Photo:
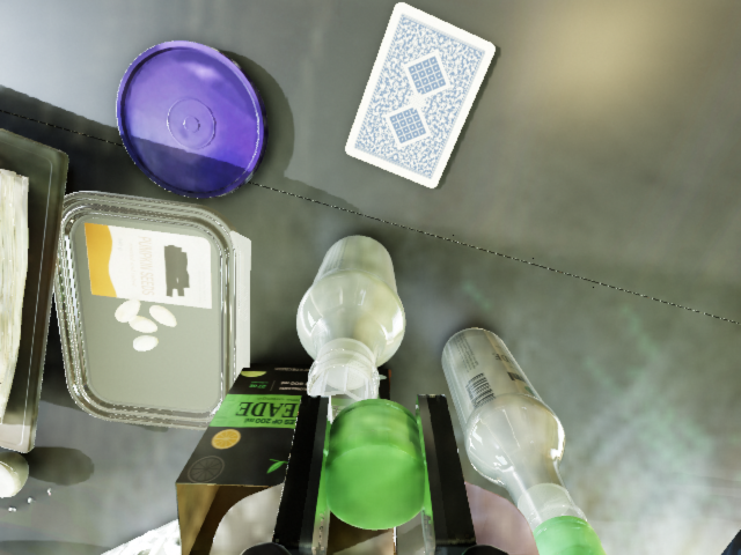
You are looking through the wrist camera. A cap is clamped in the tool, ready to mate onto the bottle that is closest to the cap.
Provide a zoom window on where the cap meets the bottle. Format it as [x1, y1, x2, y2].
[290, 280, 510, 500]
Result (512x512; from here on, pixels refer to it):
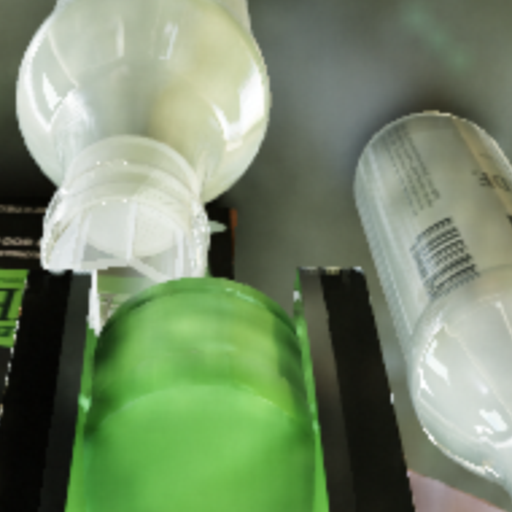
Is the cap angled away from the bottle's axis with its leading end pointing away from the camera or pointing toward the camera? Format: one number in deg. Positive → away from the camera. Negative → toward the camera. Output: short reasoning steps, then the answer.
If it were straight, the cap would be seen about 40° from end-on
It's seen about 40° from end-on
Its rear end leans 40 - 40 = 0°
Answer: 0
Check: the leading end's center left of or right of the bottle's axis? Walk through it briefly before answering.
Leading end at (199, 367), bottle at (115, 321)
Gap along the axis ≈ 12.7 mm
Pushed straight on, it lands at (199, 298)
Its miss has a component of 81.9 px right
Scale that way ≈ 7.72 px/mm
Offset = 81.9 / 7.72 = 10.6 mm
Answer: right
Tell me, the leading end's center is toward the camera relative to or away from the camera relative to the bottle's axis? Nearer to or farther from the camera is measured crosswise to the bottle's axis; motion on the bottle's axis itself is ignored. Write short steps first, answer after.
Leading end at (199, 367), bottle at (115, 321)
Gap along the axis ≈ 12.7 mm
Pushed straight on, it lands at (199, 298)
Its miss has a component of 27.1 px toward the camera
Scale that way ≈ 6.51 px/mm
Offset = 27.1 / 6.51 = 4.2 mm
Answer: toward
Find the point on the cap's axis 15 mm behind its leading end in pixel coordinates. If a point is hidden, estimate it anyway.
(200, 471)
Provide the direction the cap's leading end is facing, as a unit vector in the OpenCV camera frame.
[0.01, -0.31, 0.95]
